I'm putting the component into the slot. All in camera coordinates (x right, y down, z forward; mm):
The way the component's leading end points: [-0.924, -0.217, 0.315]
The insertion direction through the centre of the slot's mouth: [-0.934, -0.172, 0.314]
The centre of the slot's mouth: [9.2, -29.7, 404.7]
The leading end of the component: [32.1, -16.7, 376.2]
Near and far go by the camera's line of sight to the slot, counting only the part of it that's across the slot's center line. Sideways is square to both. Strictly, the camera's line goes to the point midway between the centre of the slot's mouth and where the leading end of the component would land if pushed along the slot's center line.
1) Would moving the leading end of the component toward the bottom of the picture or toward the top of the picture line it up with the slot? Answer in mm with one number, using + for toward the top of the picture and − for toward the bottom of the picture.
7.2
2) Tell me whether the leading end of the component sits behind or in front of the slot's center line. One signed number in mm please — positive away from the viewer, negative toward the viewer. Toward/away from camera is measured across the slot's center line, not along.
-19.8
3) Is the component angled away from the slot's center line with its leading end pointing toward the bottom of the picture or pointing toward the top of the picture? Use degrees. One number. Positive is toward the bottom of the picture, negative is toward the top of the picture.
-3
